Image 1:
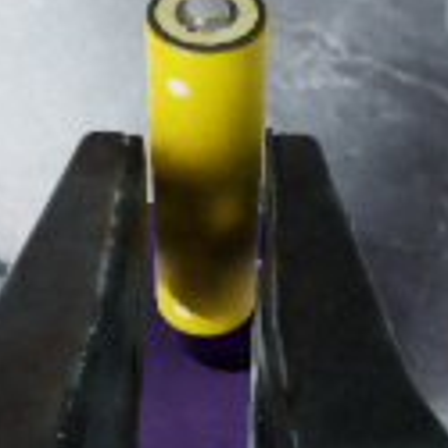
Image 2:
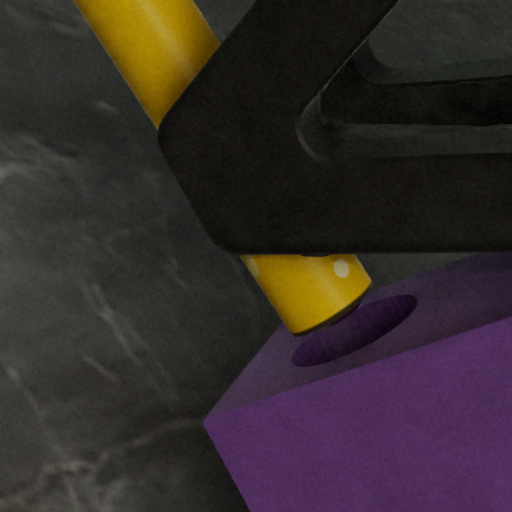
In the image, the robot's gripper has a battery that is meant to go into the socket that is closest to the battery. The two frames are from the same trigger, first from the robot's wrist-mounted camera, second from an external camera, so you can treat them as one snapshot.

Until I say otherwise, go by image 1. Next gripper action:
Swing the battery's tail end 6 deg nearer to the camera, pivoting on its leading end. Move the battery 3.3 mm to the right. Then push it straight in.
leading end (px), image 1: (206, 304)
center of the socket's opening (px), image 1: (237, 313)
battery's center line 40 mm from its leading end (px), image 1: (206, 34)
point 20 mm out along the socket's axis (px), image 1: (239, 219)
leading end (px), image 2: (337, 316)
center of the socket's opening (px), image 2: (353, 330)
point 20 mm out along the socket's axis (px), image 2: (269, 164)
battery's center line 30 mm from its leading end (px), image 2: (179, 72)
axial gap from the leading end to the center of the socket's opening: 3.1 mm
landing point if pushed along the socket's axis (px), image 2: (349, 341)
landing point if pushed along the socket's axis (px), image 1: (206, 316)
